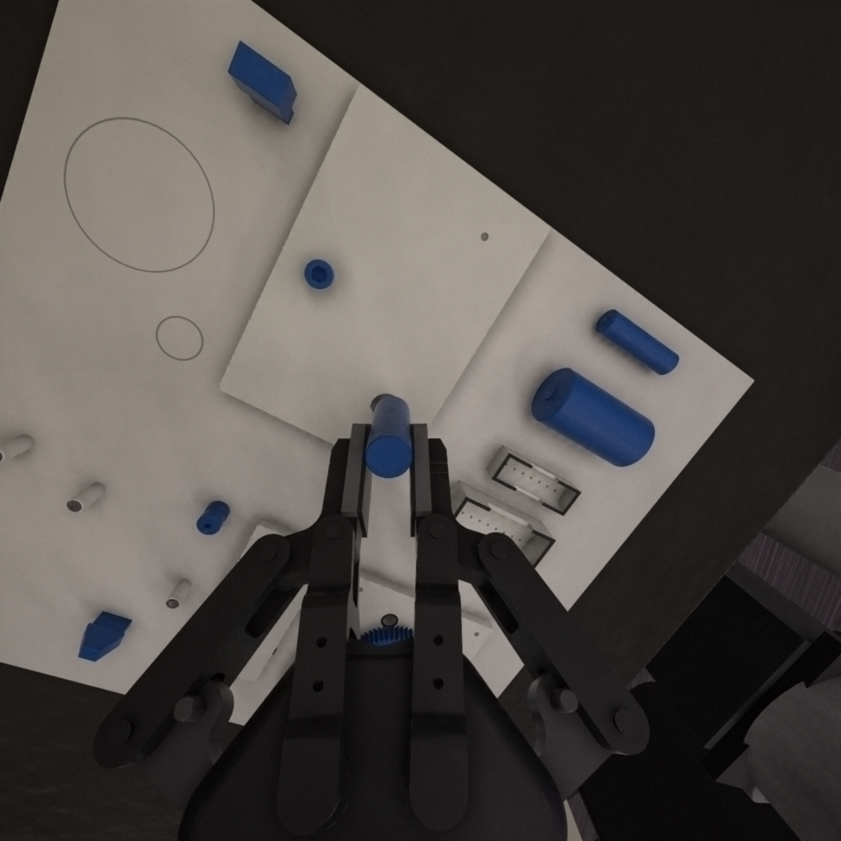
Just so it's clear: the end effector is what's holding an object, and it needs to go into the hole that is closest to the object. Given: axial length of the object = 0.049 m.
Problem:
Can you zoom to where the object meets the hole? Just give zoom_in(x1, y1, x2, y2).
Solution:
zoom_in(290, 320, 460, 490)
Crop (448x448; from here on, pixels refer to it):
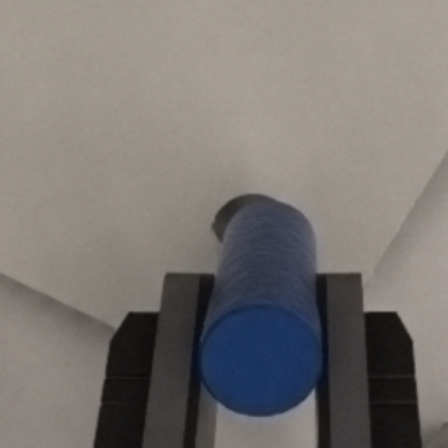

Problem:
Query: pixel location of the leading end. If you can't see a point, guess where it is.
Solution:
(269, 244)

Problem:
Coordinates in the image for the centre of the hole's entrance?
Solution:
(253, 235)

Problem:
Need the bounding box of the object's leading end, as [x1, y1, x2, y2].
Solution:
[223, 199, 316, 287]

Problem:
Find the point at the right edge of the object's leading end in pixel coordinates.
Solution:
(316, 238)

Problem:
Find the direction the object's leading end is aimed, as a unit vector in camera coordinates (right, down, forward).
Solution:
[-0.04, -0.33, 0.94]

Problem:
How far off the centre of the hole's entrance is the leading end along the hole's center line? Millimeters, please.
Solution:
30 mm

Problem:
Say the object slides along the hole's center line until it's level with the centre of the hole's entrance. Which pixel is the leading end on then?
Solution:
(262, 198)

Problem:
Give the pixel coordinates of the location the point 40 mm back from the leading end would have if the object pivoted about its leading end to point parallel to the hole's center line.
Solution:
(284, 332)

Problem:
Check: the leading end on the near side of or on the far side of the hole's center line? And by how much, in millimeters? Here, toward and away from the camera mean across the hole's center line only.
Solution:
Near side, 7 mm

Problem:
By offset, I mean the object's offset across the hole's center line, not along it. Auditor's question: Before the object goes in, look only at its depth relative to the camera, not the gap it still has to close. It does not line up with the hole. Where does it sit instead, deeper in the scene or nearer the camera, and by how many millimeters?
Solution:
Nearer the camera, 7 mm

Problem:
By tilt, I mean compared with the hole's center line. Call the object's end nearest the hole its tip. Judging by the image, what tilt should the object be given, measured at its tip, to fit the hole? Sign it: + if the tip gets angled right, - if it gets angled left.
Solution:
-4°
